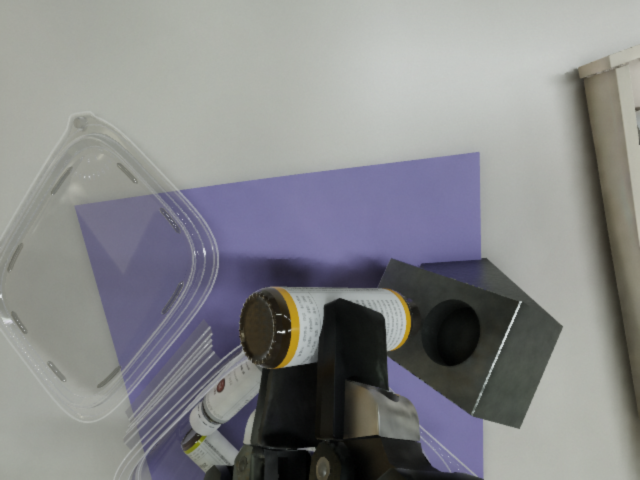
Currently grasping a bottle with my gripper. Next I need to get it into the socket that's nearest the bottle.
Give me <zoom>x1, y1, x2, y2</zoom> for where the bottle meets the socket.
<zoom>220, 100, 600, 480</zoom>
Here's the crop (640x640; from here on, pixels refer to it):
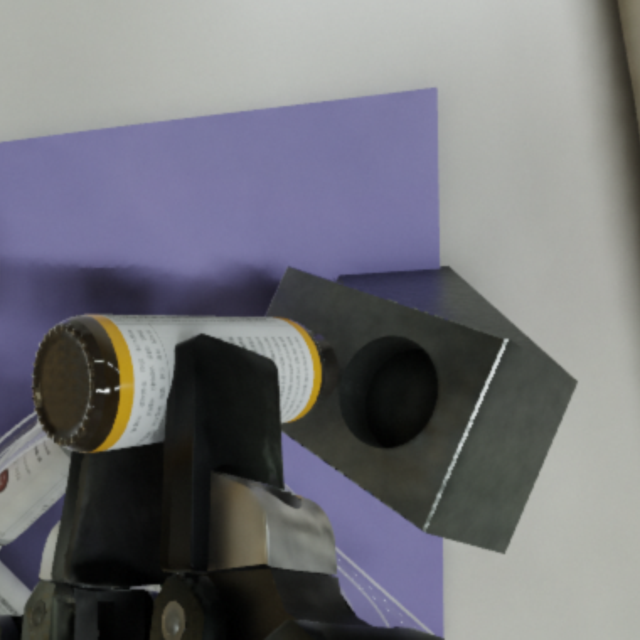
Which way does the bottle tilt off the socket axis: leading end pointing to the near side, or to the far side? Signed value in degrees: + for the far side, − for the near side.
10
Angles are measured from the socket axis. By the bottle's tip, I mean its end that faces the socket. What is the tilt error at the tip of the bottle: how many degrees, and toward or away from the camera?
10° away from the camera
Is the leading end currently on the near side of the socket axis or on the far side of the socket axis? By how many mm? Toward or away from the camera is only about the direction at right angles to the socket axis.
far side, 14.9 mm
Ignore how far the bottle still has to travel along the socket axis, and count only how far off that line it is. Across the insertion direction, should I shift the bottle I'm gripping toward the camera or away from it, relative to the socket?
I should shift it toward the camera.
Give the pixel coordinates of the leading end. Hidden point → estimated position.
(306, 367)
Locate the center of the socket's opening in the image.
(385, 390)
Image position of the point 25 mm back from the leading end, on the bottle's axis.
(237, 371)
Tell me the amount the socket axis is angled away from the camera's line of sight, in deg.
37°
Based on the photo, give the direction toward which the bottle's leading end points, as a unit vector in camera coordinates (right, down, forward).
[0.76, 0.10, 0.65]
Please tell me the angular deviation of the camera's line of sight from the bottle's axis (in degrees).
37°
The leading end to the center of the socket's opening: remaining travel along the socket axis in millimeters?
11.2 mm
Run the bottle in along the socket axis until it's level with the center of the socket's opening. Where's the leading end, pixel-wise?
(335, 379)
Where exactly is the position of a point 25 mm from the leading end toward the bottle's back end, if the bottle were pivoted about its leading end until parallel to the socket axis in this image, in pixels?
(233, 335)
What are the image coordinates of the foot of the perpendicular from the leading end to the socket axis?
(355, 376)
